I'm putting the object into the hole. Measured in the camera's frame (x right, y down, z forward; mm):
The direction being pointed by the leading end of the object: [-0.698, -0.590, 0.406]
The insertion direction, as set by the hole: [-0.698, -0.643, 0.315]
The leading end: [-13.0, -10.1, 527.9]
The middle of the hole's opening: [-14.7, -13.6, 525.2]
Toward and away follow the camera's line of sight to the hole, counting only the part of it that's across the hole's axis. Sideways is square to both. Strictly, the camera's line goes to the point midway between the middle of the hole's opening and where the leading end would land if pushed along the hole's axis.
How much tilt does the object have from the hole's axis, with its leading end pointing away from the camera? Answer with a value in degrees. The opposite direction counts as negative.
+6

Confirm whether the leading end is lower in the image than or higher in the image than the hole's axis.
lower

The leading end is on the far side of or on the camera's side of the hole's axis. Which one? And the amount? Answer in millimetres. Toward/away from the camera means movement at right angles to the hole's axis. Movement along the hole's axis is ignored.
far side, 3.7 mm

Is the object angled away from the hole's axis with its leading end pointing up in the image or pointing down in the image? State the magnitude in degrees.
down, 2°
